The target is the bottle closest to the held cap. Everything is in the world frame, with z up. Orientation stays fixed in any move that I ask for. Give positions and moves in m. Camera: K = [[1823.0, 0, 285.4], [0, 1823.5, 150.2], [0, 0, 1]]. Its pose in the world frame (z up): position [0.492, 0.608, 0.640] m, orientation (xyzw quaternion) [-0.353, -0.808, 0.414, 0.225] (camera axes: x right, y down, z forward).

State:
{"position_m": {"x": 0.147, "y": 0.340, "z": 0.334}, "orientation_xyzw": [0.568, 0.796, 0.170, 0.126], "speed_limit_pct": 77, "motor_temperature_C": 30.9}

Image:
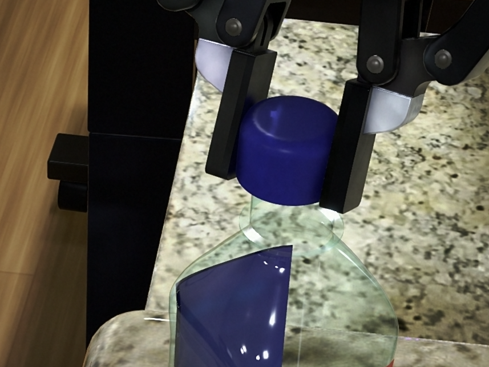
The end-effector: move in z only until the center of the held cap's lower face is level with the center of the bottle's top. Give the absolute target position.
{"x": 0.147, "y": 0.340, "z": 0.330}
